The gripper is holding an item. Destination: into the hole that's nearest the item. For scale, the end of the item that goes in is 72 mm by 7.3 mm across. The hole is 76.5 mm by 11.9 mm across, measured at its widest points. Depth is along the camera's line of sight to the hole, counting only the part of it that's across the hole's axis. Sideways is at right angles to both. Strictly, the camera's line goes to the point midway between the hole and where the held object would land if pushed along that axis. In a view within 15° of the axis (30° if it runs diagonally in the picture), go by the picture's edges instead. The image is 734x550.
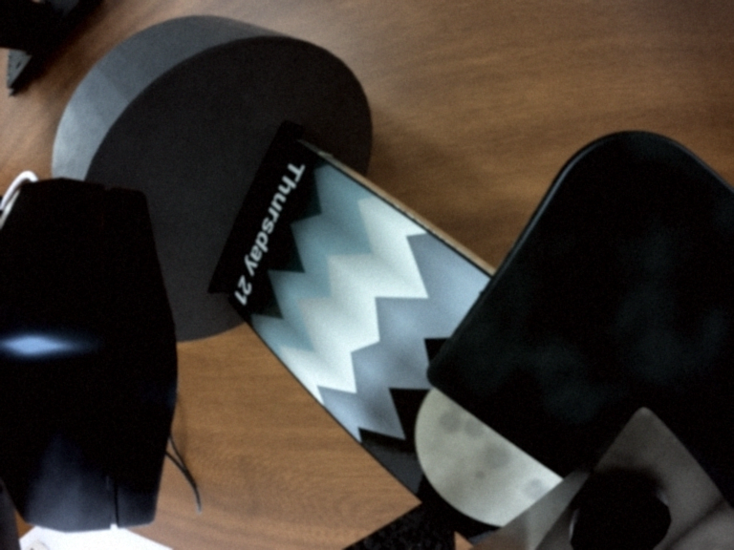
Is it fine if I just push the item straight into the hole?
Not yet. Turn the item 2° clockwise, as seen from its rear end. Shift the item 2.2 mm closer to the camera. Then push it straight in.
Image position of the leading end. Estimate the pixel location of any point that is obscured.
(255, 219)
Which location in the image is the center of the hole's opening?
(250, 214)
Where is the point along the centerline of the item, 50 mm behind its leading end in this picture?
(342, 300)
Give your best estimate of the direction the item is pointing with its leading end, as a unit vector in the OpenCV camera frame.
[-0.70, -0.59, 0.40]
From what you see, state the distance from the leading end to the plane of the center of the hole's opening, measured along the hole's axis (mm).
1.6 mm
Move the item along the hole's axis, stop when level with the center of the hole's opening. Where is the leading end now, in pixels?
(253, 217)
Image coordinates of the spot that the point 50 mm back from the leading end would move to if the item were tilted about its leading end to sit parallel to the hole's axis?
(343, 301)
